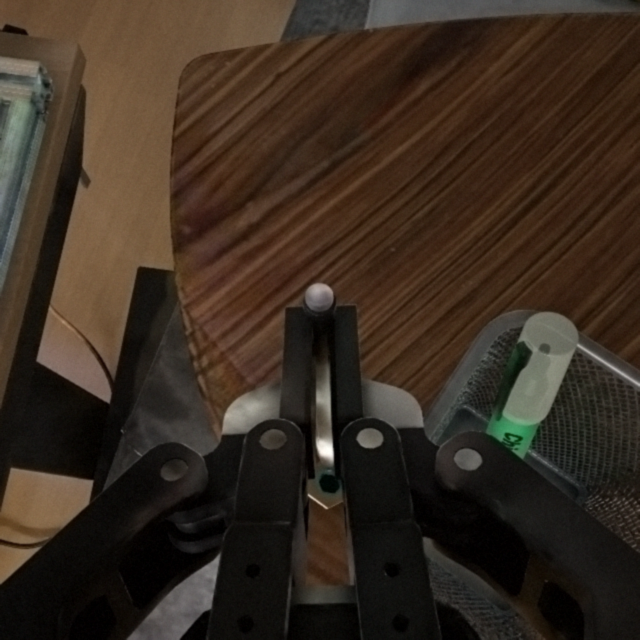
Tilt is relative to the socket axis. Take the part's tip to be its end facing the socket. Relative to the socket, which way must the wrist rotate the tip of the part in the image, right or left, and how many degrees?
Left, 2 degrees
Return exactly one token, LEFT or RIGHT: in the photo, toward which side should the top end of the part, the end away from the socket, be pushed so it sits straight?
RIGHT
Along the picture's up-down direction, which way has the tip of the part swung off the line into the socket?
Downward
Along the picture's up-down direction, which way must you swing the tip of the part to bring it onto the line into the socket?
Upward
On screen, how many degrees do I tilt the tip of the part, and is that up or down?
14°, up
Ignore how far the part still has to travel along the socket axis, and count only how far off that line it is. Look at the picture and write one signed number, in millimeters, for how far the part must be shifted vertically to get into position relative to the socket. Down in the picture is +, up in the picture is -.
+5.0 mm
